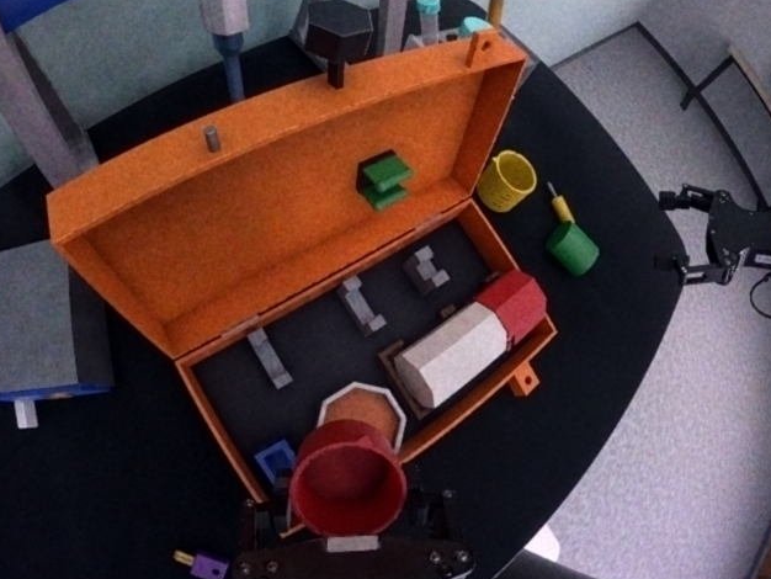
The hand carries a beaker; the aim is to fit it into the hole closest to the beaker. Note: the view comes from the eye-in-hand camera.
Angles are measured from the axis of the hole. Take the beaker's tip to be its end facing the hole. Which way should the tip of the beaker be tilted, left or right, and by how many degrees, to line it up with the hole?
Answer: Left, 9 degrees
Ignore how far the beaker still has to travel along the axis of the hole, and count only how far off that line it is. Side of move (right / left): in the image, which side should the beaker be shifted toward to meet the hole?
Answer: Right
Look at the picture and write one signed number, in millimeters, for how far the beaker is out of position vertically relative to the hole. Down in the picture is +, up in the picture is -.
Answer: +14.3 mm
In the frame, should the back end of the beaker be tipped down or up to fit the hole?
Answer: up
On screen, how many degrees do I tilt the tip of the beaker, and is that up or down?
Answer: 10°, down
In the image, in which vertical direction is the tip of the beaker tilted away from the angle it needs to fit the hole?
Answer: Up
